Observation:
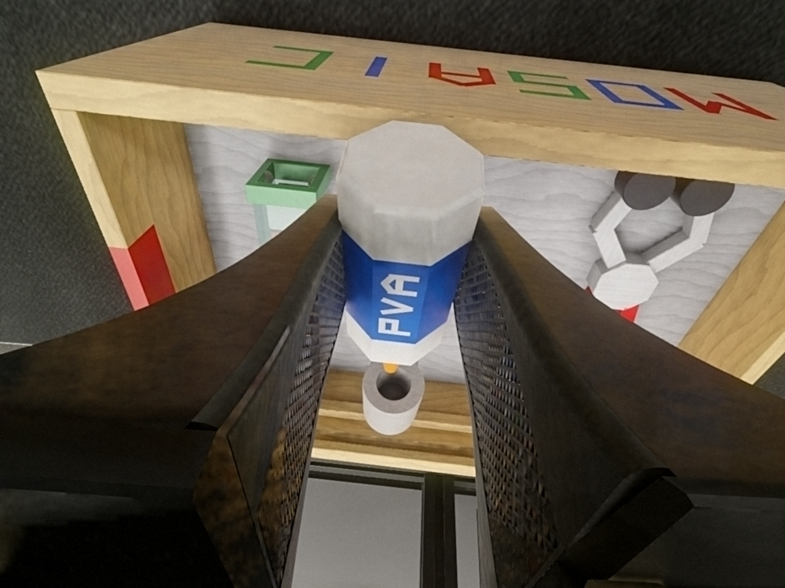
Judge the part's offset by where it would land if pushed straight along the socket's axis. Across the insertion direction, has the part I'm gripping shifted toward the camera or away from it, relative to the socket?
It has shifted away from the camera.
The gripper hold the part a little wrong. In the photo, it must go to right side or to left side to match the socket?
Right side
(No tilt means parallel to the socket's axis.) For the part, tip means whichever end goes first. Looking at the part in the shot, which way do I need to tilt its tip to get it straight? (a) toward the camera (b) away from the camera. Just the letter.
b
